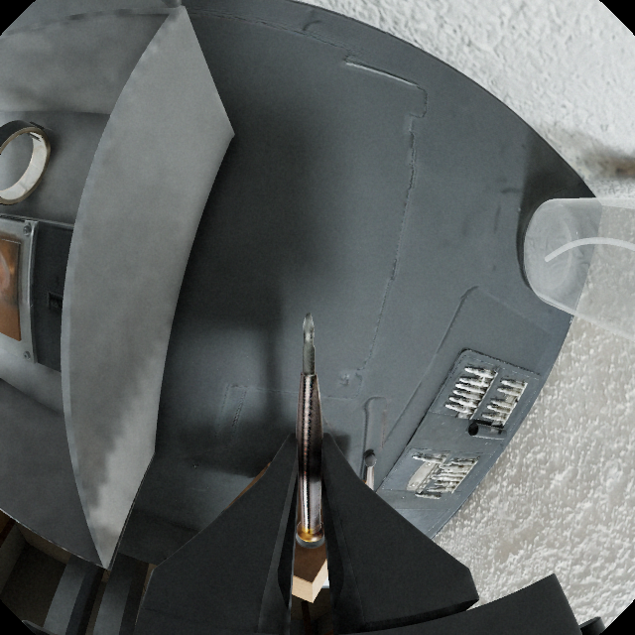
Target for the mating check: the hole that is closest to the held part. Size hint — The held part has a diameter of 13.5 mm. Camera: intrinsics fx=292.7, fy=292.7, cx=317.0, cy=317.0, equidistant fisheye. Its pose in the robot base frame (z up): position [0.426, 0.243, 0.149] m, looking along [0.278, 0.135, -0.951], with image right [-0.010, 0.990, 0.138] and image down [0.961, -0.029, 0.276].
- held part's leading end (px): (311, 532)
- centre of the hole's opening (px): (310, 535)
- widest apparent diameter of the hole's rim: 29 px
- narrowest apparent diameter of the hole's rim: 23 px
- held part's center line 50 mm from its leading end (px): (310, 462)
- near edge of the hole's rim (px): (310, 547)
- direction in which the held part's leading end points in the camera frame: [-0.01, 0.96, 0.27]
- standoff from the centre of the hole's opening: 6.0 mm
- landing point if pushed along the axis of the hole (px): (311, 537)
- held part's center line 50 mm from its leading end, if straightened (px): (310, 463)
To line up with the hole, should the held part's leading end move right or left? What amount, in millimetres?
left, 0.2 mm
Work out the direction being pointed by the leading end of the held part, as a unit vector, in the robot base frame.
[1.00, 0.00, 0.01]
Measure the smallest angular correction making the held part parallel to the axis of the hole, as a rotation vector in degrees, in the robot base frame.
[0, 1, 0]
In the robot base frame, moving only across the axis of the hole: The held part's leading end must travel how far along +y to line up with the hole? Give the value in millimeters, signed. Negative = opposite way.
0.0
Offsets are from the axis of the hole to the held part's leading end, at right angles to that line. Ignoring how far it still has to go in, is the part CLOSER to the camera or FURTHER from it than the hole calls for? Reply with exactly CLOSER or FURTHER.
CLOSER
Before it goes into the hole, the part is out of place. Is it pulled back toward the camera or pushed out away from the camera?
Pulled back
